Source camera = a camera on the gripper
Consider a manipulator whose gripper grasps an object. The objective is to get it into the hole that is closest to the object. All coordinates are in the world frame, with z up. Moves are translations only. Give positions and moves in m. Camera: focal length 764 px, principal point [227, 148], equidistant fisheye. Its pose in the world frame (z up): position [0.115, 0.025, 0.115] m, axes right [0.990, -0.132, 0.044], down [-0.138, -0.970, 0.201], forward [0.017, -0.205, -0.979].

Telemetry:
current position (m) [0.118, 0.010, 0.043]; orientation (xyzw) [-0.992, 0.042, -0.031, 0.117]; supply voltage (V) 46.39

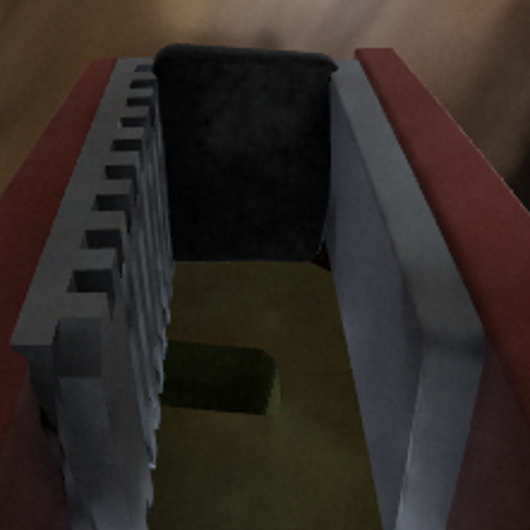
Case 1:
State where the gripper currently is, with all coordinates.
[0.118, 0.010, 0.043]
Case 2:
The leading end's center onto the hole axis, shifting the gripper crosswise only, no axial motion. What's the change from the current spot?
[-0.004, 0.001, 0.003]
